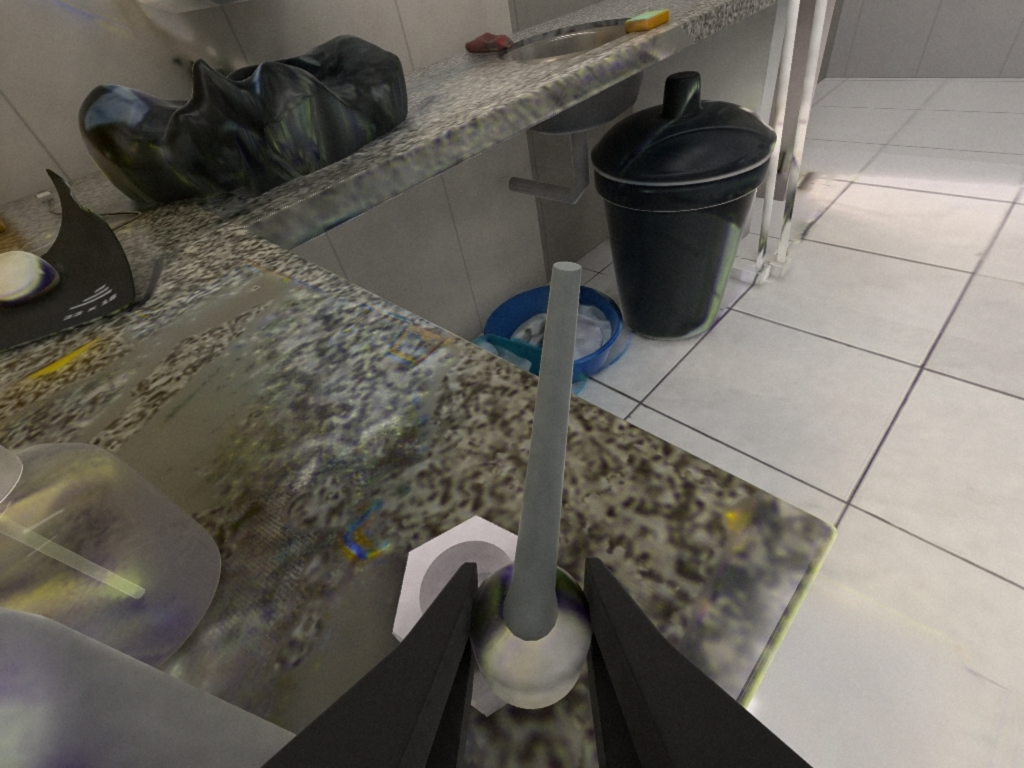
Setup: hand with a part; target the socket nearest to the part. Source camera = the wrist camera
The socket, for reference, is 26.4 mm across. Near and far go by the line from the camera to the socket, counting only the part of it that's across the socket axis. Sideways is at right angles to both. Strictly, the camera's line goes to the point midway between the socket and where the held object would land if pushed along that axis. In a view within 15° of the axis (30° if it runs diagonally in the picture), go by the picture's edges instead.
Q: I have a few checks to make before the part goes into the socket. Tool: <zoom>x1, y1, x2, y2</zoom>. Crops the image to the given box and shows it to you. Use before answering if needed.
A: <zoom>310, 278, 800, 768</zoom>
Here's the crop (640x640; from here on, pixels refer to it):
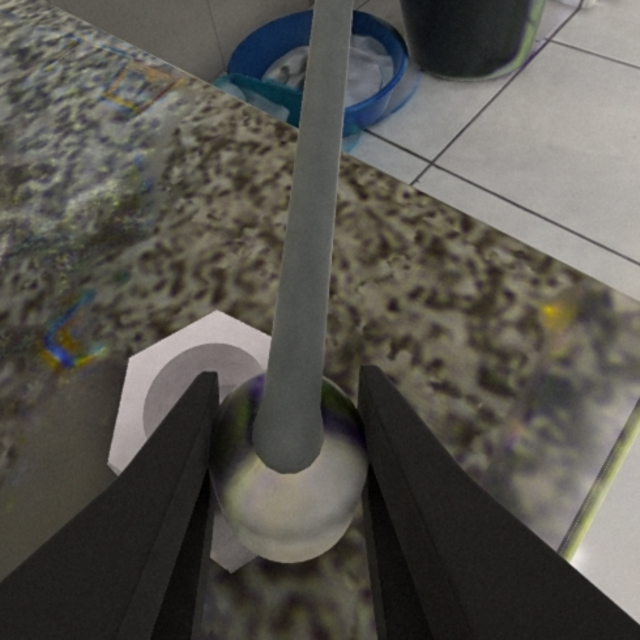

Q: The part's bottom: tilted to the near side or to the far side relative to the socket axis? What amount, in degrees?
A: far side, 8°

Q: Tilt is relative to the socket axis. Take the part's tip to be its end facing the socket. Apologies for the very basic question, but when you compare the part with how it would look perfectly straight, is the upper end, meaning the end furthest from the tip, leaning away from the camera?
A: No

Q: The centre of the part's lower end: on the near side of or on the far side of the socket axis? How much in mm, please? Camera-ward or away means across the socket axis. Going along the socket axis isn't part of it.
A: near side, 22 mm

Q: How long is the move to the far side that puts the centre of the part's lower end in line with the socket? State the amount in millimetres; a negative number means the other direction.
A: 22

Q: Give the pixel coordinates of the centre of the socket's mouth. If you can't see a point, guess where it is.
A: x=206, y=403

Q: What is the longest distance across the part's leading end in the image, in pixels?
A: 158 px

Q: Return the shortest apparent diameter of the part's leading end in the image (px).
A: 142 px

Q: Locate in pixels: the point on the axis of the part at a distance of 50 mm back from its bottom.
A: x=288, y=361

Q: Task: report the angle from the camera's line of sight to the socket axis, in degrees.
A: 28°

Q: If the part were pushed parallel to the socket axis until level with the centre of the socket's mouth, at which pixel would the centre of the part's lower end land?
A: x=290, y=484

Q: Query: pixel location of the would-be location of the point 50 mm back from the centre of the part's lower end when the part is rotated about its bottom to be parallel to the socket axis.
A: x=230, y=334
